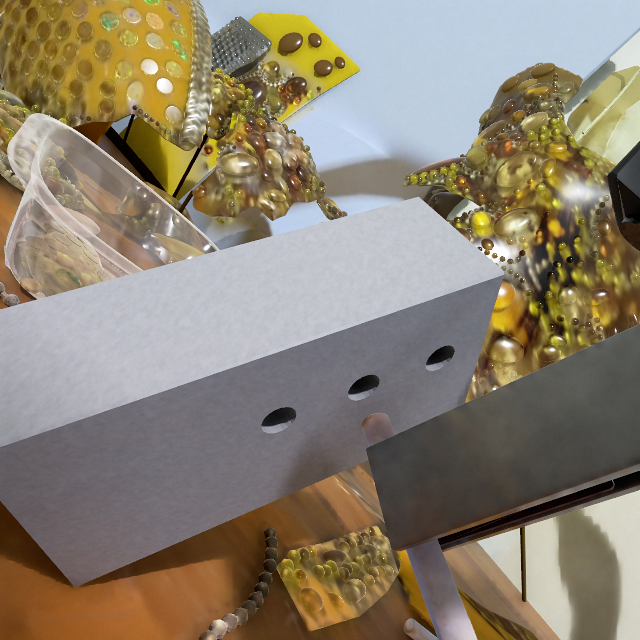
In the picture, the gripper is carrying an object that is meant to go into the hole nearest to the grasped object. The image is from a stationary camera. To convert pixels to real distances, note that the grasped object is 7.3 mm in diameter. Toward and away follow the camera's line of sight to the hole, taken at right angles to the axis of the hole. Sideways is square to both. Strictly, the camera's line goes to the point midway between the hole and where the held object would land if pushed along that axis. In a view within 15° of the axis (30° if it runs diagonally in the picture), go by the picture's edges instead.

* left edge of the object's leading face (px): (360, 425)
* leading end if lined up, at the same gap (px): (377, 407)
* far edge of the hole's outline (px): (368, 395)
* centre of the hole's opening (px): (363, 387)
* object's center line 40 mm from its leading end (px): (437, 586)
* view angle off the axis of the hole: 58 degrees
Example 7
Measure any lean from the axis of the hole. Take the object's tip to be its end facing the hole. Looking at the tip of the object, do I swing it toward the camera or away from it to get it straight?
Away
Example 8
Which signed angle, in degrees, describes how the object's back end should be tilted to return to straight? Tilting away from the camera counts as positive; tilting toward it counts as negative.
-3°
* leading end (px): (374, 419)
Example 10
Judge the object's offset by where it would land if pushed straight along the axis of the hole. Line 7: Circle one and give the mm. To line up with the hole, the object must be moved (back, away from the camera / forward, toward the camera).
Forward, toward the camera, 4.2 mm
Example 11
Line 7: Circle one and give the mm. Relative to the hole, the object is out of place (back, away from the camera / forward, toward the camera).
Back, away from the camera, 4.2 mm
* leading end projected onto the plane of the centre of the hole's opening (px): (361, 399)
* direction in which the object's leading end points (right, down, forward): [-0.27, -0.75, 0.60]
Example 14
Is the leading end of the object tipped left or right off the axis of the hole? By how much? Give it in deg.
right, 12 degrees
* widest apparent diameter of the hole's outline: 36 px
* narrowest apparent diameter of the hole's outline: 19 px
